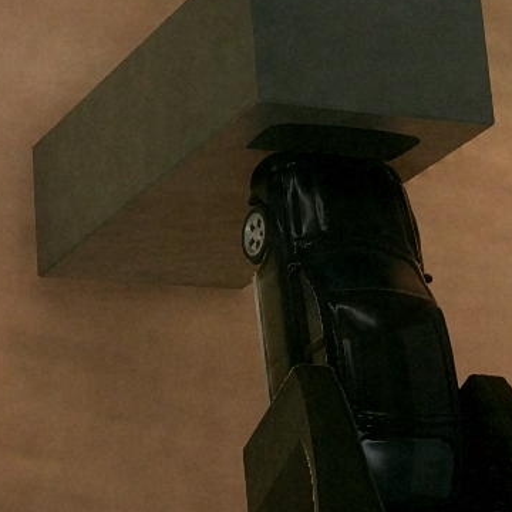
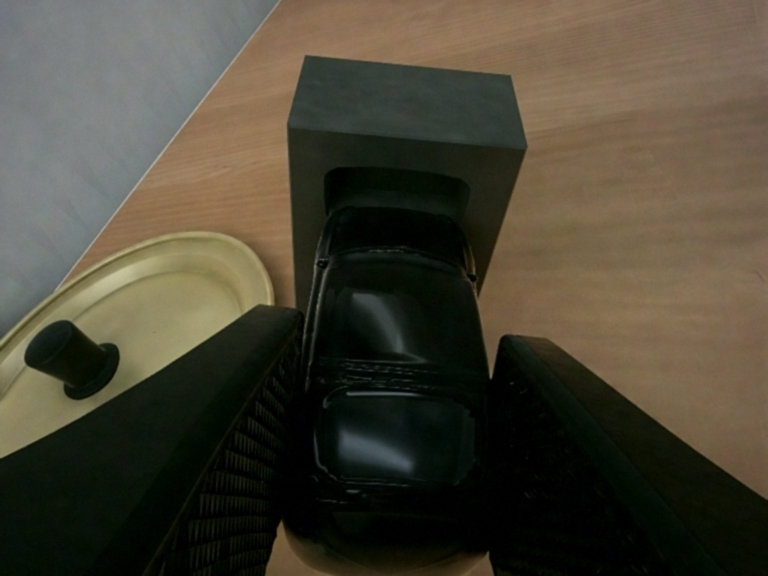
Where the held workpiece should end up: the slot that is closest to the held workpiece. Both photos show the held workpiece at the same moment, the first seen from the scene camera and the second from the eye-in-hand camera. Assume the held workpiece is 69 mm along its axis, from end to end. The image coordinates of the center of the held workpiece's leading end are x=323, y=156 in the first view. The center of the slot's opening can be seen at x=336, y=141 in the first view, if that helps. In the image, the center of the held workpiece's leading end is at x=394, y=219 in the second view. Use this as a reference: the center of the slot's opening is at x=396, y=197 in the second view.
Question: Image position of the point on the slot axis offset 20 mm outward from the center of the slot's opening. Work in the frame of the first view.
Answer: x=346, y=257
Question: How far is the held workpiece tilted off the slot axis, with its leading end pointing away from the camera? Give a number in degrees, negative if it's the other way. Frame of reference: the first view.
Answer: 5
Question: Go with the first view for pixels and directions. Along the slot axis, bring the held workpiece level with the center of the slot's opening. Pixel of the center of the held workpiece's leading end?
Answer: x=323, y=152
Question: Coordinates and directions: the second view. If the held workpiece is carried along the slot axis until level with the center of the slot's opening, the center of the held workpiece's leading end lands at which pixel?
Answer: x=394, y=217
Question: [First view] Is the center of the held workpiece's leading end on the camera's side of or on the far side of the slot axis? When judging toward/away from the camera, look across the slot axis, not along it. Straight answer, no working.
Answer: far side
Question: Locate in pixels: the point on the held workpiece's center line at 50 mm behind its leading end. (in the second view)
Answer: x=390, y=433
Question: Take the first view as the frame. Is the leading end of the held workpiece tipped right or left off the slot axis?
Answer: left
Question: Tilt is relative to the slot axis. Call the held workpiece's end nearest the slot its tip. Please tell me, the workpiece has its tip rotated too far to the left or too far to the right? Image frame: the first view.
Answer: Too far to the left.
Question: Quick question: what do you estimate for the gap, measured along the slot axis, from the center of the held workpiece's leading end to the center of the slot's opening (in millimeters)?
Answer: 0.8 mm
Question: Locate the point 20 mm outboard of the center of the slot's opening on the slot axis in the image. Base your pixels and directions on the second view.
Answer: x=394, y=270
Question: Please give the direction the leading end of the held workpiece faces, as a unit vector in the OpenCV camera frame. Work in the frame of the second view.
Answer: [0.03, -0.68, 0.74]
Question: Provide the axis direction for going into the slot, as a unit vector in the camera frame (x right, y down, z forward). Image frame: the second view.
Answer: [0.03, -0.74, 0.67]
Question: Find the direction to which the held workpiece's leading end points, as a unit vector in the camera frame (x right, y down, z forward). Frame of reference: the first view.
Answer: [-0.13, -0.91, 0.38]
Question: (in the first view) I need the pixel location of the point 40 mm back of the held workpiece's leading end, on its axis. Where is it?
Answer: x=354, y=382
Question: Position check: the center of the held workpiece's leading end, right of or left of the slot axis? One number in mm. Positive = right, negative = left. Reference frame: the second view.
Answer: -0.2
